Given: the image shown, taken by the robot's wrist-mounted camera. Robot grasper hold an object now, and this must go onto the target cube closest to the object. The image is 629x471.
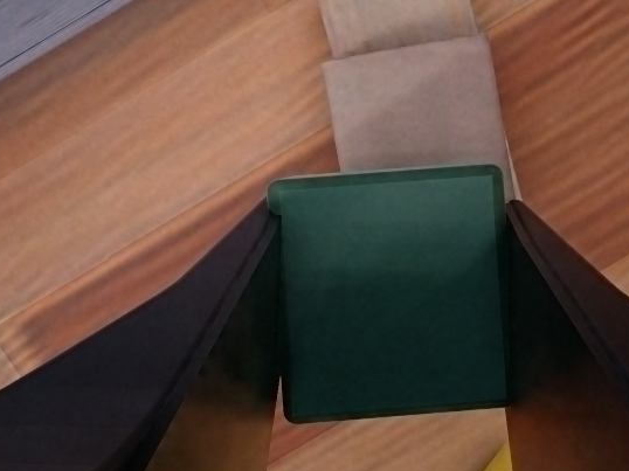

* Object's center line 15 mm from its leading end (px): x=391, y=282
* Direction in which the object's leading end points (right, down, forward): [-0.03, -0.03, 1.00]
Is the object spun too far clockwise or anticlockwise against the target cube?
clockwise
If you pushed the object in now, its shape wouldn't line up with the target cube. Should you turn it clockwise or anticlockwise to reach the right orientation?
Turn it anticlockwise.
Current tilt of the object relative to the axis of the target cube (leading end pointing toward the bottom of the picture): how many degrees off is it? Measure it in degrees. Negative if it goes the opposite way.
5
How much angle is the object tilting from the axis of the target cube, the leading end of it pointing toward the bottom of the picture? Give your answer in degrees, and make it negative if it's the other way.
5
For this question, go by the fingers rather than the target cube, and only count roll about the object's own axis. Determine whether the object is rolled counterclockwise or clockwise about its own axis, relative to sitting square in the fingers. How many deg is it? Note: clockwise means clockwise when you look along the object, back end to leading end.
Counterclockwise, 6°
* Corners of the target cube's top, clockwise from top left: x=319, y=60, x=488, y=30, x=517, y=206, x=352, y=236
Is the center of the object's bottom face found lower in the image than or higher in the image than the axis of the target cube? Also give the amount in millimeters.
Lower, 18.2 mm
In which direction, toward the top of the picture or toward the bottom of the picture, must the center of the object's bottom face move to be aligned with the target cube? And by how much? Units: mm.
Up, 18.2 mm
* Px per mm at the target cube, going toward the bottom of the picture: 5.9
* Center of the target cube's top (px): x=419, y=134
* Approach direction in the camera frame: [-0.03, -0.11, 0.99]
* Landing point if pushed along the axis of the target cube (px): x=387, y=241
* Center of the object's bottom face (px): x=389, y=268
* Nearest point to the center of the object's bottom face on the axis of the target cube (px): x=426, y=145
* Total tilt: 5°
